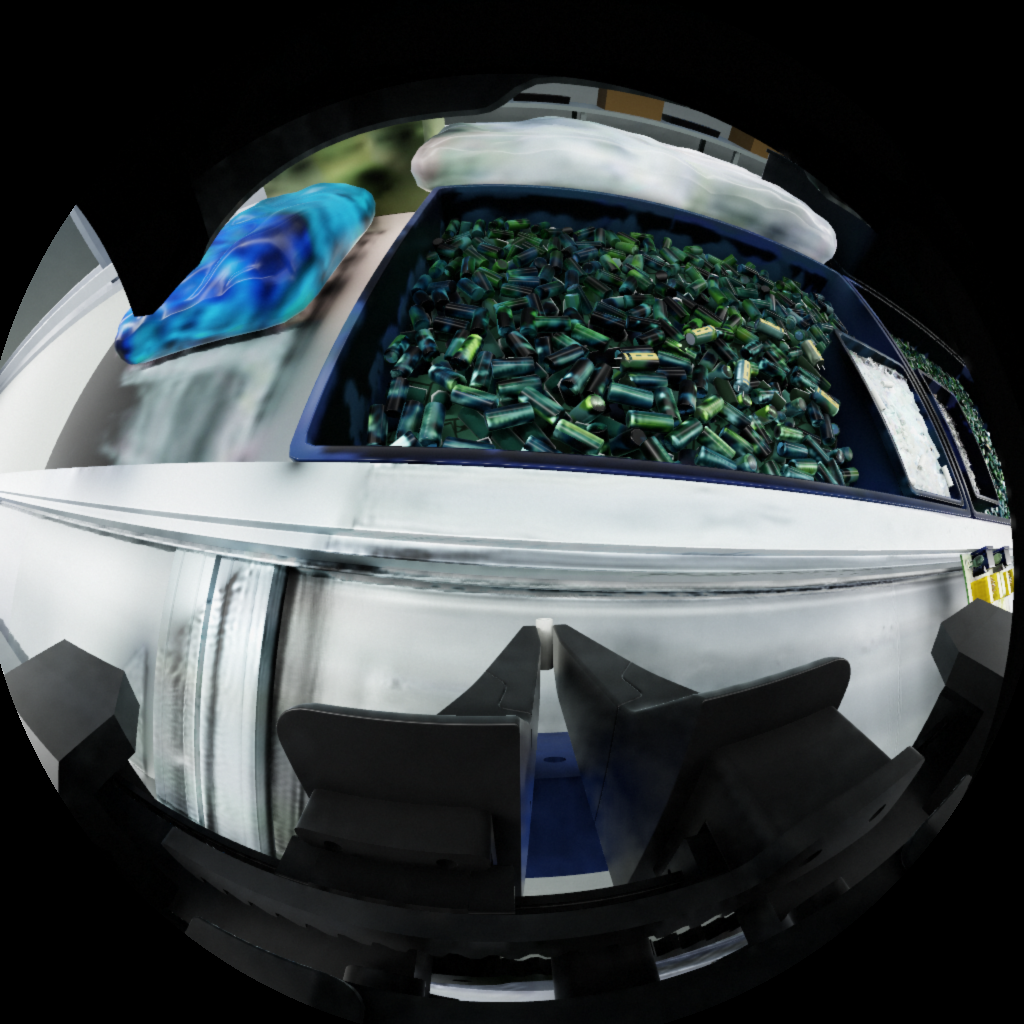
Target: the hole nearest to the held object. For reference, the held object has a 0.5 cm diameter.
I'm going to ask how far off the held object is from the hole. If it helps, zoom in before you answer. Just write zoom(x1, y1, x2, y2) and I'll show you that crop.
zoom(450, 580, 680, 810)
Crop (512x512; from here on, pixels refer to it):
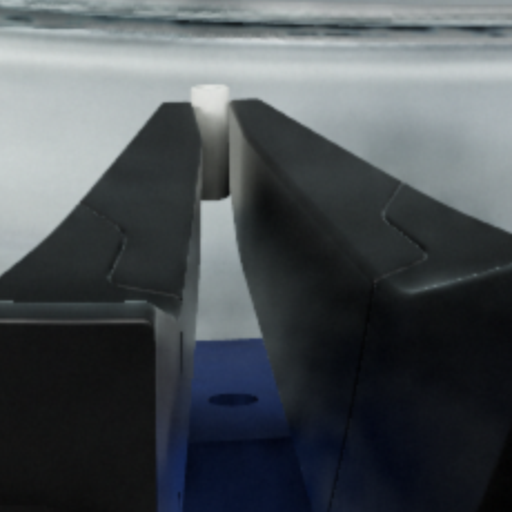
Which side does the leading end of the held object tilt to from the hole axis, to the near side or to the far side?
Far side
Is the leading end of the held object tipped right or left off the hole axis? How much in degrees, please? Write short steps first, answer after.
Leading end at x=211, y=196
10 mm back along its center line: x=210, y=124
If it were straight, that would be at x=210, y=122
The difference has a component of 0.0 px right
At about 7.53 px/mm, that's 0.0 / 7.53 = 0.0 mm
Its back end leans asin(0.0 / 10) = 0° that way
Answer: 0 degrees
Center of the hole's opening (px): x=232, y=399
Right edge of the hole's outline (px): x=258, y=398
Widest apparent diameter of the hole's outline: 51 px
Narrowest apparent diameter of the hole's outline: 13 px
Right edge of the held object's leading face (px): x=230, y=195
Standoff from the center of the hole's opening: 28.8 mm
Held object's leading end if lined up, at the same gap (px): x=232, y=195
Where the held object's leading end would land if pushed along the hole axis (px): x=212, y=400
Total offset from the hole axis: 2.8 mm
